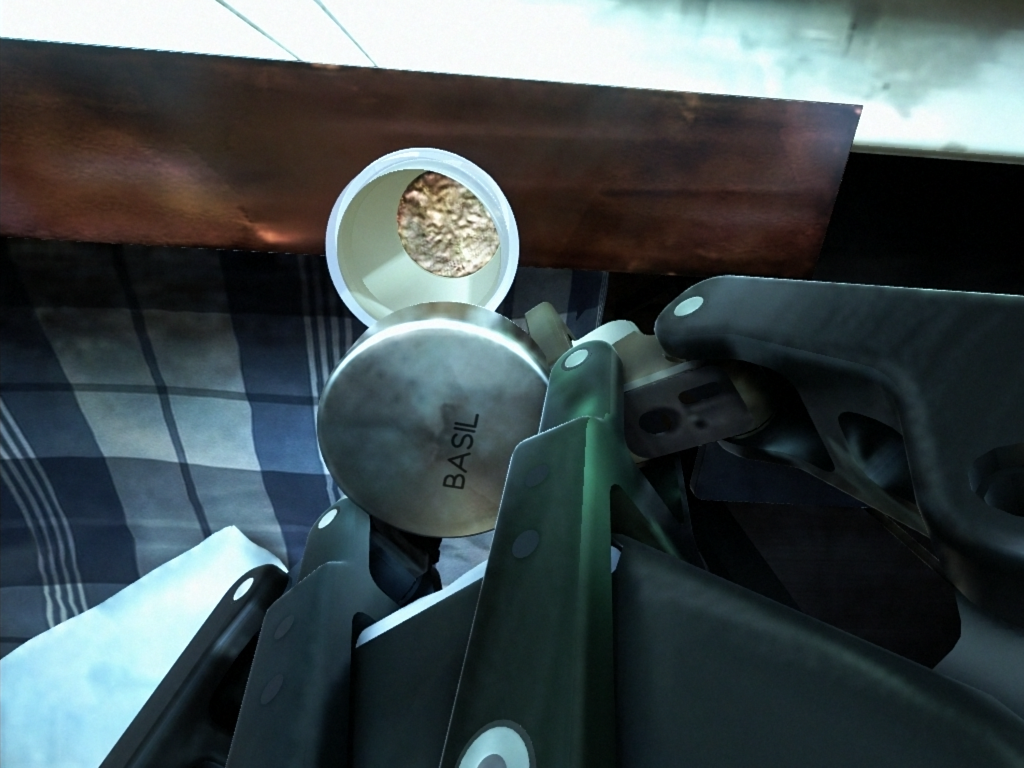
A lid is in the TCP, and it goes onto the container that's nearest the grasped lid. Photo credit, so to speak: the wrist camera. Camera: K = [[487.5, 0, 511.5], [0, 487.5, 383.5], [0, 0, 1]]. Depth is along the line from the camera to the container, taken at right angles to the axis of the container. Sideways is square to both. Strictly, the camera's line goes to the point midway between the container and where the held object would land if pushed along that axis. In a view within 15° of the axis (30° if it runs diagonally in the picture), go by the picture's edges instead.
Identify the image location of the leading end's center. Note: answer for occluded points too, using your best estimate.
[449, 407]

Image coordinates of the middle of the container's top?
[419, 258]

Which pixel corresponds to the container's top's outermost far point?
[391, 340]

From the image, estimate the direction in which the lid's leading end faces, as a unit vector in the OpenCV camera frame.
[-0.03, -0.40, 0.92]

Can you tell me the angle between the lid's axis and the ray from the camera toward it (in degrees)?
27°

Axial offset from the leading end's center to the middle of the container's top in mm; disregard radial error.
Unclear from nearly end-on: roughly 10 to 21 mm. A side view would settle it.

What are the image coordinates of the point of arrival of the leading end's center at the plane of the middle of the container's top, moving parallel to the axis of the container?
[455, 377]

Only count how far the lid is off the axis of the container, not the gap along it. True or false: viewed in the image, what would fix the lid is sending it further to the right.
False

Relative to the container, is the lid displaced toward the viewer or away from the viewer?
Away from the viewer

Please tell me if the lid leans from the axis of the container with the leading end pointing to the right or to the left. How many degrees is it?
0°

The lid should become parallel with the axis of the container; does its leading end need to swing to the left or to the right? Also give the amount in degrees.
0°
